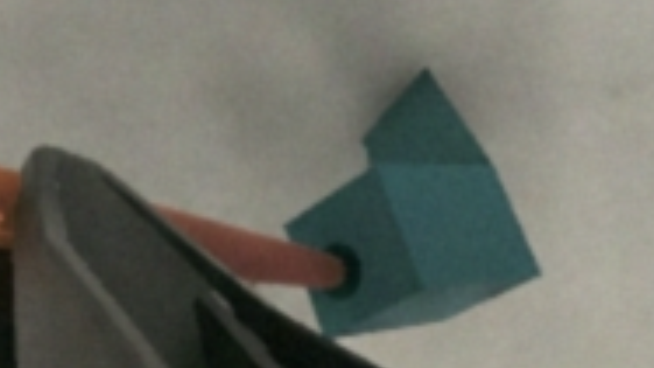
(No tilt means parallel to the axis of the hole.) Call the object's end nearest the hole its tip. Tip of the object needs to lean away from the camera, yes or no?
No
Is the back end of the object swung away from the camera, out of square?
No
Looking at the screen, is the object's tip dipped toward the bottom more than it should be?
Yes
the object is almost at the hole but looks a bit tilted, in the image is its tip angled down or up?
its tip is angled down.
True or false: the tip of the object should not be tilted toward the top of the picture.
False
